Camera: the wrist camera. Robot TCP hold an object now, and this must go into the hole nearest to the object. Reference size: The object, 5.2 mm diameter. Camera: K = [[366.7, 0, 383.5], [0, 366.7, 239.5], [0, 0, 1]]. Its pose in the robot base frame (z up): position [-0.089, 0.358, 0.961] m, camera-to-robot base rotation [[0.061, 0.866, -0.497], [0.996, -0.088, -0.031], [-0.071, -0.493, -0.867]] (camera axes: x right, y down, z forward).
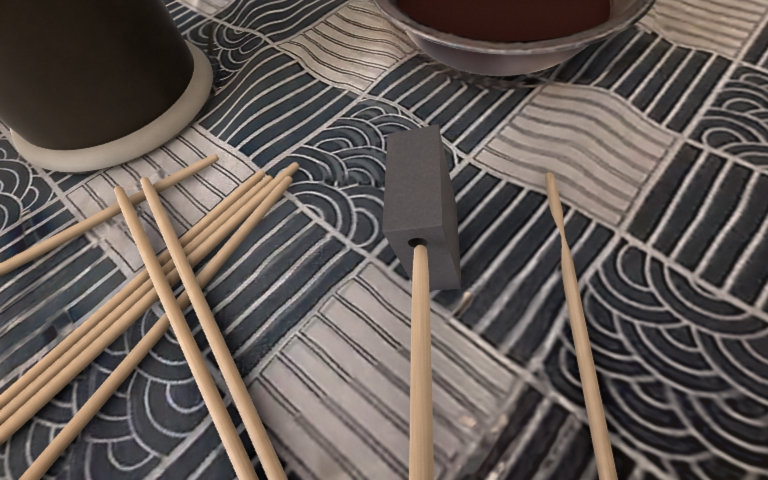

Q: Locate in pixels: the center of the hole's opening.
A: (417, 242)
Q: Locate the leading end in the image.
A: (420, 247)
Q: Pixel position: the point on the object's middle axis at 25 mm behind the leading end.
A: (420, 318)
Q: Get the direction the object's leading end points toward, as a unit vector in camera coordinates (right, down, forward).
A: [0.06, -0.75, 0.65]
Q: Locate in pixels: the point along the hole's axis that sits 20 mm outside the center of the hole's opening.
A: (417, 301)
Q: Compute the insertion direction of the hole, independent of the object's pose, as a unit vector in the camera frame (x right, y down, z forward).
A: [0.04, -0.87, 0.49]
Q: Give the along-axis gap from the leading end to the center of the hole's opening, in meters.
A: 0.0029
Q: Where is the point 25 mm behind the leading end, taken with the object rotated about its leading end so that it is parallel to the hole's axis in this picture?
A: (420, 325)
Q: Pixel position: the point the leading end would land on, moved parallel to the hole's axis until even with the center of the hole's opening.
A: (420, 239)
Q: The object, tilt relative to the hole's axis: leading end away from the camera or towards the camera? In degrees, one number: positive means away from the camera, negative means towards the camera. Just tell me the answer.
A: 11
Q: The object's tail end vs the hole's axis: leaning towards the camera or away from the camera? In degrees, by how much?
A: 11° towards
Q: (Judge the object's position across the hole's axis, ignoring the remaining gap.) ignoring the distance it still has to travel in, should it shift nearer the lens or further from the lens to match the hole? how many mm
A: further from the lens, 2.0 mm
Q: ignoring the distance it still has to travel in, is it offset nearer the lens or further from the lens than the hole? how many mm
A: nearer the lens, 2.0 mm
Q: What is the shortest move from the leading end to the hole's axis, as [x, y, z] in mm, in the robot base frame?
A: [-0.1, -0.8, -2.1]
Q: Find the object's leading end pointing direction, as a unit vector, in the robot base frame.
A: [-0.97, 0.11, -0.20]
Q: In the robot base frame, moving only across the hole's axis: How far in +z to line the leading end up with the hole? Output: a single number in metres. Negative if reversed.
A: -0.0021
